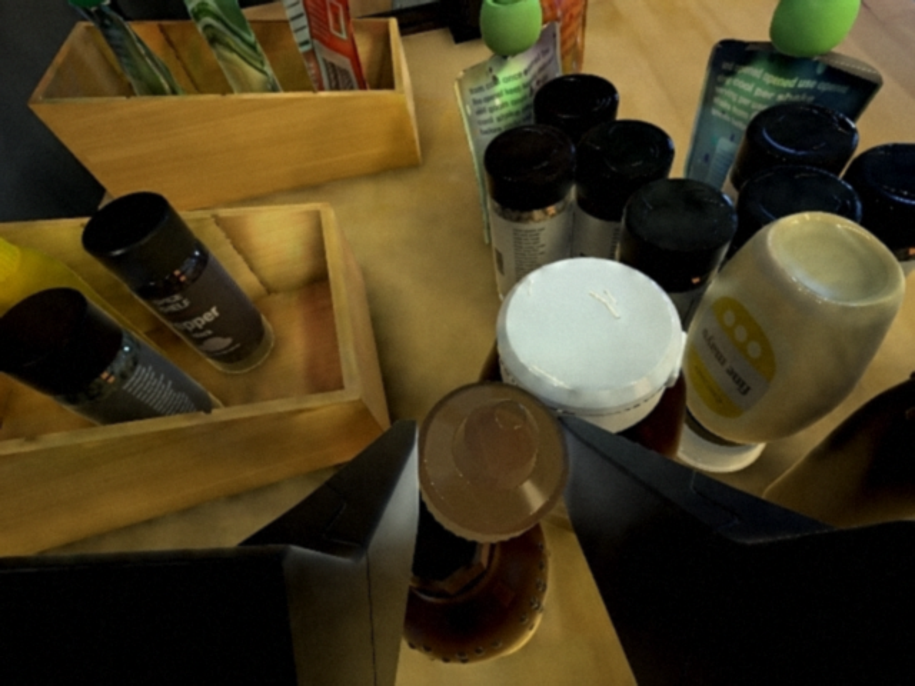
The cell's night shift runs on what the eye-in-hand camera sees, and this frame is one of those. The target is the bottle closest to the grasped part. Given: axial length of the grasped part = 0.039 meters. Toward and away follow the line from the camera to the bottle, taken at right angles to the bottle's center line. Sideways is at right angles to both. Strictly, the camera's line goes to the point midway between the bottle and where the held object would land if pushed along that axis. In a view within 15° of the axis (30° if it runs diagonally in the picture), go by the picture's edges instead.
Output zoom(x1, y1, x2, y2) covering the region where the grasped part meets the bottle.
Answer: zoom(330, 320, 660, 650)
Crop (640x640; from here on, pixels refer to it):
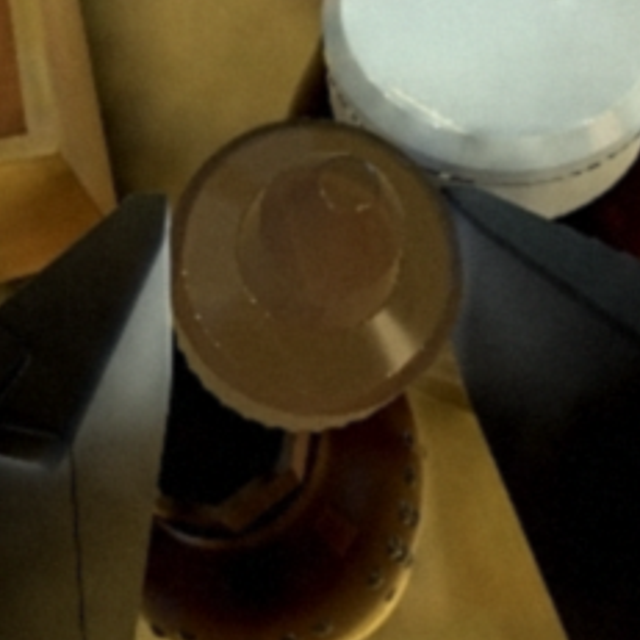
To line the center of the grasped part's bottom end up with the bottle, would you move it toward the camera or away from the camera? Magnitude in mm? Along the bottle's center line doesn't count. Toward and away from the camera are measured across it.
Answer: Toward, 3.6 mm
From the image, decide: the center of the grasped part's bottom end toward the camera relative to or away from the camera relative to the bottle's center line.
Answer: Away
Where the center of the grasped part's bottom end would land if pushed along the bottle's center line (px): x=306, y=308
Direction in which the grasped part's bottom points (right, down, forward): [-0.05, 0.44, 0.90]
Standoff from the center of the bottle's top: 7.3 mm
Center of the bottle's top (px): x=200, y=403
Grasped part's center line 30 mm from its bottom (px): x=334, y=215
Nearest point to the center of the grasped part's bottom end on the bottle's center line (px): x=188, y=389
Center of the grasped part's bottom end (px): x=300, y=289
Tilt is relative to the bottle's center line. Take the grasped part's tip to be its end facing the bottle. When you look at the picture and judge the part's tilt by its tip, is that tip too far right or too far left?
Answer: The tip is too far left.
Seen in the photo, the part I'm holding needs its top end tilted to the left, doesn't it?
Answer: Yes
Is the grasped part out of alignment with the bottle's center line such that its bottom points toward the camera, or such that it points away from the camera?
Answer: Away
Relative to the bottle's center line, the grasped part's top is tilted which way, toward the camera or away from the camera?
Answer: Toward
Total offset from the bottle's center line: 16.6 mm
